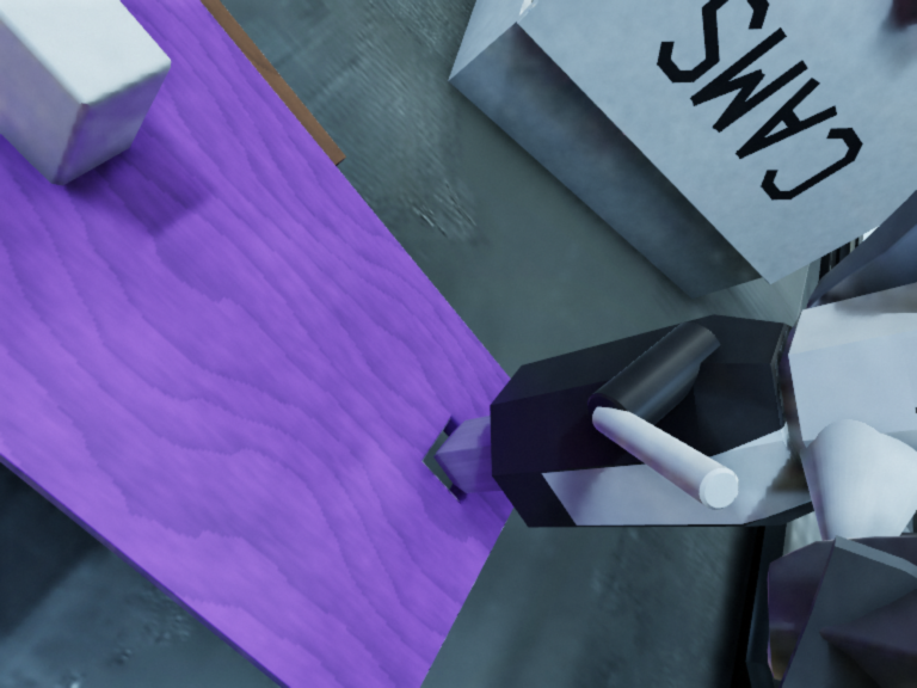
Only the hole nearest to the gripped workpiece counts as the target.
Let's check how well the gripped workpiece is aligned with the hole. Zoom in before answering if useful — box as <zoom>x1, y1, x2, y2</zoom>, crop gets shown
<zoom>380, 340, 630, 590</zoom>
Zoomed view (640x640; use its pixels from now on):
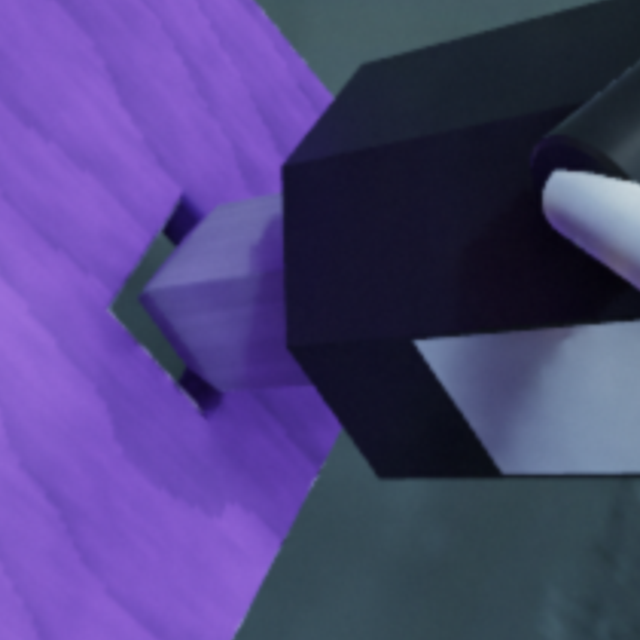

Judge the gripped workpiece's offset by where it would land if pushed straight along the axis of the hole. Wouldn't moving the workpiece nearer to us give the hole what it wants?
No

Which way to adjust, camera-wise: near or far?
Far.

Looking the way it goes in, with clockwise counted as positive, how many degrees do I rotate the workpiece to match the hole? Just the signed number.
-6.1

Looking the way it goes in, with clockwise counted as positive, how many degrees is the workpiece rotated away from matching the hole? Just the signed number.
+6.1

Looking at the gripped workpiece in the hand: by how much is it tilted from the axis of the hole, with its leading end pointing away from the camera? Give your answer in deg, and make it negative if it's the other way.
-1.7

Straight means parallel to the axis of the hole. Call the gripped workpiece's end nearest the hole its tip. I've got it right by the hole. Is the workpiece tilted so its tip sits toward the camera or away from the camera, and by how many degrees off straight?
Tip toward the camera, 1.7°
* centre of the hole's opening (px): (195, 302)
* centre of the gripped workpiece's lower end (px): (185, 301)
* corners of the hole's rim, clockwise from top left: (185, 195), (274, 296), (206, 411), (110, 308)
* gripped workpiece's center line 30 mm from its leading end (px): (495, 260)
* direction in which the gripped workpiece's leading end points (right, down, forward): [-0.66, 0.22, 0.72]
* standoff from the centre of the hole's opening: 1.1 mm
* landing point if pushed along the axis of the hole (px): (176, 302)
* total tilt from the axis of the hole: 1.7°
